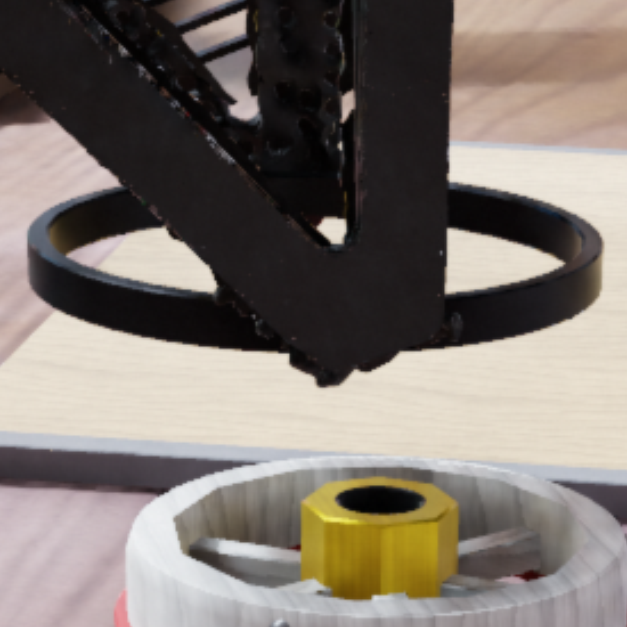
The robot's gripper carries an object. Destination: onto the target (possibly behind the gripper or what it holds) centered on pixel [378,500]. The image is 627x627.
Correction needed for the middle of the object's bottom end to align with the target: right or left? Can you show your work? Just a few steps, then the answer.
Bottom at (317, 278), target at (378, 500)
Gap along the axis ≈ 29.7 mm
Pushed straight on, it lands at (315, 501)
Its miss has a component of 63.9 px left
Scale that way ≈ 7.69 px/mm
Offset = 63.9 / 7.69 = 8.3 mm
=> Right
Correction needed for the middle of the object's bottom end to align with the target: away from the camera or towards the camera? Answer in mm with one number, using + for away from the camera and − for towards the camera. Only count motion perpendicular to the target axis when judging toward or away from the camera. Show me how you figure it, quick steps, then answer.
Bottom at (317, 278), target at (378, 500)
Gap along the axis ≈ 29.7 mm
Pushed straight on, it lands at (315, 501)
Its miss has a component of 2.7 px towards the camera
Scale that way ≈ 2.43 px/mm
Offset = 2.7 / 2.43 = 1.1 mm
=> +1.1
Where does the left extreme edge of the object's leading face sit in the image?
(29, 272)
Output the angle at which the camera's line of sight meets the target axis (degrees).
72°
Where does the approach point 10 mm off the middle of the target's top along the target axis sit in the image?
(380, 426)
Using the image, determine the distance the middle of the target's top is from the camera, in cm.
38.3 cm
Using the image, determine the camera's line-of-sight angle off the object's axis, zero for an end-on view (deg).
76°
